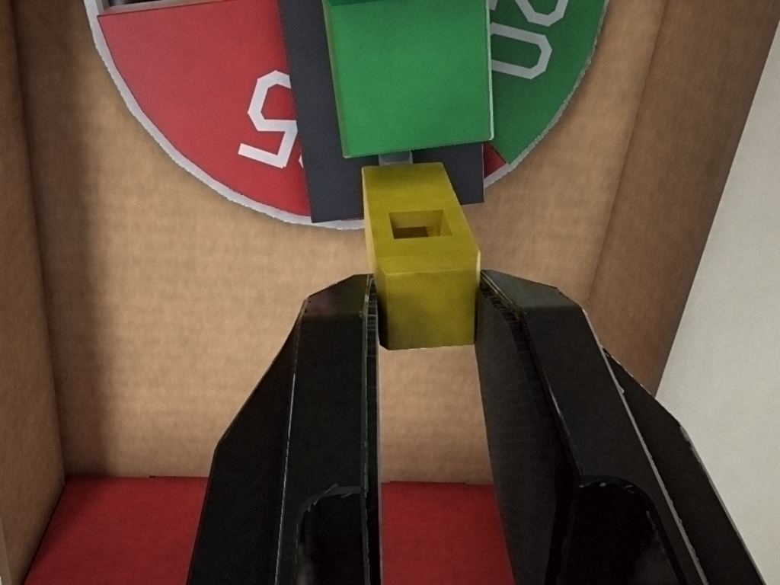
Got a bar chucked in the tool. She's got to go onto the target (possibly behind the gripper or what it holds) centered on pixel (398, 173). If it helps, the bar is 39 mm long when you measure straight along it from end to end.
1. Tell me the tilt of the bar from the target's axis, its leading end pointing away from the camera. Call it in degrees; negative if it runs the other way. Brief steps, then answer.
Leading end at (402, 201)
30 mm back along its center line: (423, 280)
If it were straight, that would be at (425, 277)
The difference has a component of 2.0 px further from the camera
At about 6.13 px/mm, that's 2.0 / 6.13 = 0.3 mm
Its tail end leans asin(0.3 / 30) = 1° that way, so its leading end points nearer to the camera
=> -1
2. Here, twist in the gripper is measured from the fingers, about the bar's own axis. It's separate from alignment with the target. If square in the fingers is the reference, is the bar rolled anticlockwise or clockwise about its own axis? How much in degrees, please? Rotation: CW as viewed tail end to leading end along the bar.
Anticlockwise, 1°
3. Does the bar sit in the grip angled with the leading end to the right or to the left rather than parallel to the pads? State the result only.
Left
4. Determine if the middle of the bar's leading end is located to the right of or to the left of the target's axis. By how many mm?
Left, 0.7 mm
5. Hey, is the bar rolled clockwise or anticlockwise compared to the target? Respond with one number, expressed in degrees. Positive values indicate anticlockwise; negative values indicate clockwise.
-3
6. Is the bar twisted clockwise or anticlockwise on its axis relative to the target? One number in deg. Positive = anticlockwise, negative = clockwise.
-3
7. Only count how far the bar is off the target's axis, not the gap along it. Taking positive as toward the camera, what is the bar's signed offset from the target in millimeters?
+3.2 mm
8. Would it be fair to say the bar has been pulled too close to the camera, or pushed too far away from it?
pulled
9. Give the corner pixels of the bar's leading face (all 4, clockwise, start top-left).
(361, 166), (442, 161), (441, 234), (365, 239)
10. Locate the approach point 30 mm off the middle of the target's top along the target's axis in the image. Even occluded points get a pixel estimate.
(416, 231)
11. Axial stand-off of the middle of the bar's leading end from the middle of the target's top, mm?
23.0 mm
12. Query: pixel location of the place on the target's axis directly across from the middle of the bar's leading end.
(411, 215)
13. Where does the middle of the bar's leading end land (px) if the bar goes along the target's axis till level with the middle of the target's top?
(391, 160)
